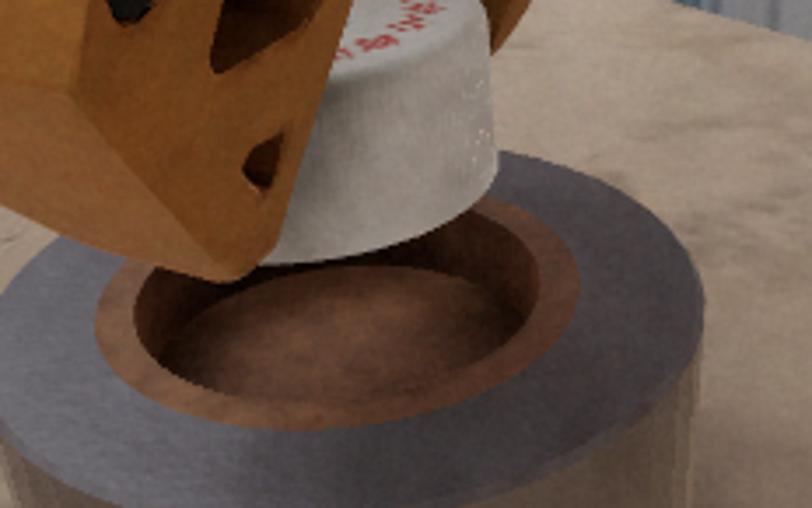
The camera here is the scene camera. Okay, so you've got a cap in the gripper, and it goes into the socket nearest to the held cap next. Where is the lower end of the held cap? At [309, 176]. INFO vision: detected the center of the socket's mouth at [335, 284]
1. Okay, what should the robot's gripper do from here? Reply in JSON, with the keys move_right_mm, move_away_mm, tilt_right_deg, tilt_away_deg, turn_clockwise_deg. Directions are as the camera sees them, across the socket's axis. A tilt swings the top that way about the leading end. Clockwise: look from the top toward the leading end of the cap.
{"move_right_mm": 1.1, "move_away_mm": -1.1, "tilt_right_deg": 1, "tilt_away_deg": -1, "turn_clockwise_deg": 0}
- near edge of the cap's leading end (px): [318, 262]
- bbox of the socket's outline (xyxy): [134, 195, 539, 402]
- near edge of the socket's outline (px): [350, 400]
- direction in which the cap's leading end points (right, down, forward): [0.11, 0.85, 0.51]
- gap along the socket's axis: 10 mm
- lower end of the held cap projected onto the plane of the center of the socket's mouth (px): [321, 279]
